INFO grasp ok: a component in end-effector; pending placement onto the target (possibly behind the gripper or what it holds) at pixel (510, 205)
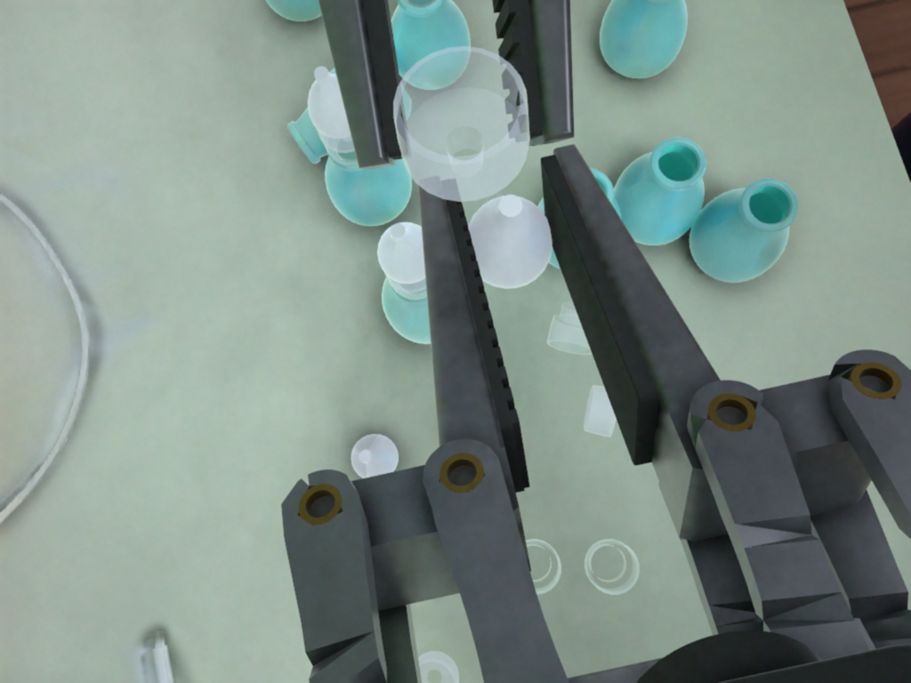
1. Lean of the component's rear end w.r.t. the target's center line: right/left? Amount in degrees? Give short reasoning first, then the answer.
Leading end at (466, 162)
10 mm back along its center line: (463, 129)
If it were straight, that would be at (464, 134)
The difference has a component of 1.0 px left
At about 6.64 px/mm, that's 1.0 / 6.64 = 0.2 mm
Its rear end leans asin(0.2 / 10) = 1° that way, so its leading end points right
Answer: left, 1 degree

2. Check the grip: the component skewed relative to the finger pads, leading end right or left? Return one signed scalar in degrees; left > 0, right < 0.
-2

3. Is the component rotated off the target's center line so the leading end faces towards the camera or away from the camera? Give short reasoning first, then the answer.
If it were straight, the component would be seen about 25° from end-on
It's seen about 29° from end-on
Its rear end leans 29 - 25 = 4° away from the camera, so its leading end points towards the camera
Answer: towards
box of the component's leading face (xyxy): [450, 148, 483, 177]
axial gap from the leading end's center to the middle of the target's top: 20.9 mm
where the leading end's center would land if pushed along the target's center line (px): (471, 209)
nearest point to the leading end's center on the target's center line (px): (512, 158)
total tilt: 5 degrees
